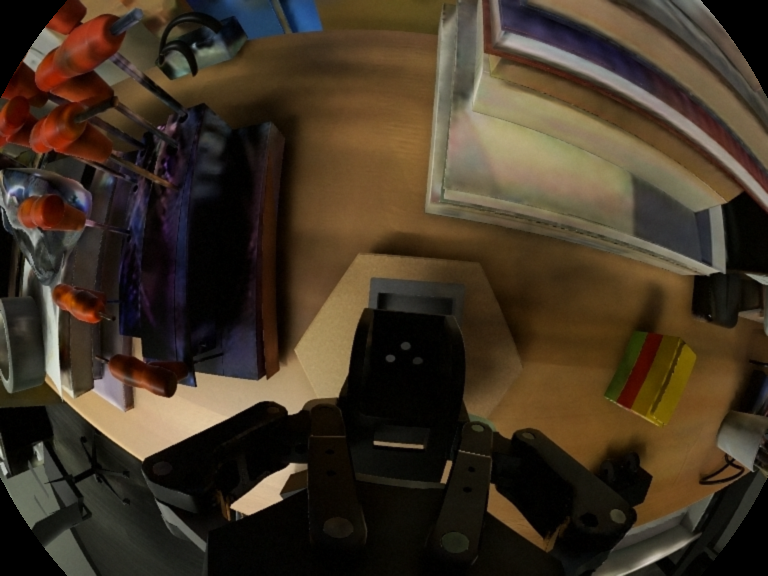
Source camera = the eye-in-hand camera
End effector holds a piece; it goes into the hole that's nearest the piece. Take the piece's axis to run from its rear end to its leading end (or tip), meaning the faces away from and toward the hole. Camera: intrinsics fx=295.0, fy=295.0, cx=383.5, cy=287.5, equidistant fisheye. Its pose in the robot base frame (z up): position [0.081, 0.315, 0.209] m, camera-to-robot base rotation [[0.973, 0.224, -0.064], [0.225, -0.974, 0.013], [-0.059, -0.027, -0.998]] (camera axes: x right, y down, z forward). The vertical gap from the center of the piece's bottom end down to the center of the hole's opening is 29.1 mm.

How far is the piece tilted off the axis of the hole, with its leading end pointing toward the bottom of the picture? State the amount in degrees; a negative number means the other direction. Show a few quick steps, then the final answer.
Leading end at (401, 383)
30 mm back along its center line: (399, 417)
If it were straight, that would be at (400, 403)
The difference has a component of 14.2 px toward the bottom of the picture
At about 2.05 px/mm, that's 14.2 / 2.05 = 6.9 mm
Its rear end leans asin(6.9 / 30) = 13° that way, so its leading end points toward the top of the picture
Answer: -13
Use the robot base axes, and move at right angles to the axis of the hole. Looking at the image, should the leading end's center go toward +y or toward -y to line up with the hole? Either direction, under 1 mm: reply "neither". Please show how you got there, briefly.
Move to the right ≈ 6.2 mm, along [0.97, 0.23, 0.00]
Move toward the bottom of the picture ≈ -4.9 mm, along [0.23, -0.97, 0.00]
y: 6.2 × 0.23 + -4.9 × -0.97 = 6.2 mm
Answer: +y
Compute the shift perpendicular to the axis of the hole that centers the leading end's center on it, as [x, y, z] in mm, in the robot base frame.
[4.9, 6.2, 0.0]
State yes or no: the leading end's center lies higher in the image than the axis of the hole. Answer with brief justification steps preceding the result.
Leading end at (401, 383), hole at (411, 362)
Gap along the axis ≈ 29.1 mm
Pushed straight in, it lands at (401, 370)
Its miss has a component of 7.5 px toward the bottom of the picture
Scale that way ≈ 1.53 px/mm
Offset = 7.5 / 1.53 = 4.9 mm
Answer: No
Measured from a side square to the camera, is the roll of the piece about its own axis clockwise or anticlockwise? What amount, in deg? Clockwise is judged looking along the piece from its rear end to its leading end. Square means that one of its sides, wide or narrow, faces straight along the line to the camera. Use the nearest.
Clockwise, 4 deg
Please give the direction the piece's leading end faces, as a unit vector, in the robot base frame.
[-0.04, 0.23, -0.97]
